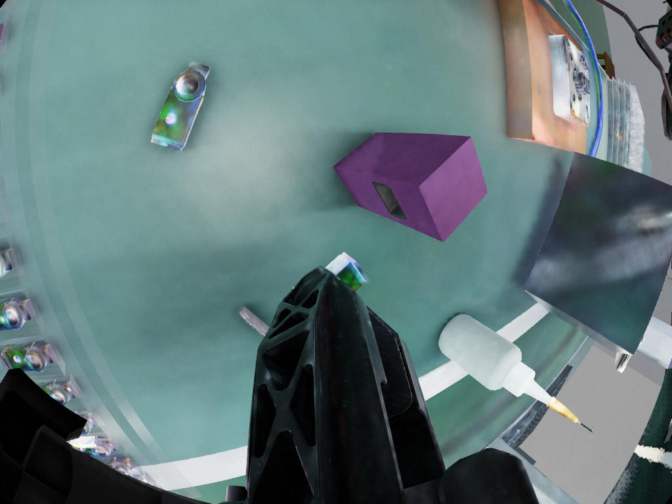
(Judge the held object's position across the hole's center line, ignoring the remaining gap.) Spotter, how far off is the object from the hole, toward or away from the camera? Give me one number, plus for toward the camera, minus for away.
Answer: -3.9 mm
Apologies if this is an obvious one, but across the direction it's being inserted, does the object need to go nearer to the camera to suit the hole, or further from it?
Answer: nearer
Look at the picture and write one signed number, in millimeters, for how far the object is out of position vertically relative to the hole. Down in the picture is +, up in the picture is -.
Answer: +8.9 mm
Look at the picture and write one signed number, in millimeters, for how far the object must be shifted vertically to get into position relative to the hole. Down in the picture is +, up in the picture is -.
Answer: -8.9 mm
